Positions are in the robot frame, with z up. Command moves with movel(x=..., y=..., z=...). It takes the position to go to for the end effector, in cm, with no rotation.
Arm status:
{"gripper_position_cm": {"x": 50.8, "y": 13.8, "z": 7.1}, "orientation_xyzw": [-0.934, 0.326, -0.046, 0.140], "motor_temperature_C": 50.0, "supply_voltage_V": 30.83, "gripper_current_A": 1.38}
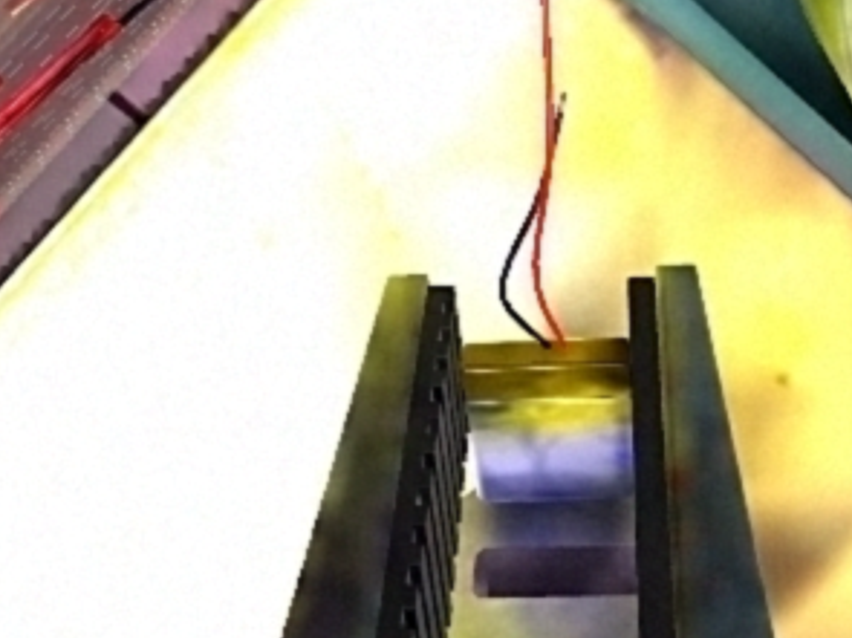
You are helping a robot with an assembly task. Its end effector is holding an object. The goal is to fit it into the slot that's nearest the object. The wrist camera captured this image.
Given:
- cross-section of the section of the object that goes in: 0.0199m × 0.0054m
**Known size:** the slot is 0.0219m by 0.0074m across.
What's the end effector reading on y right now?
13.8
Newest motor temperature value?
50.0 C
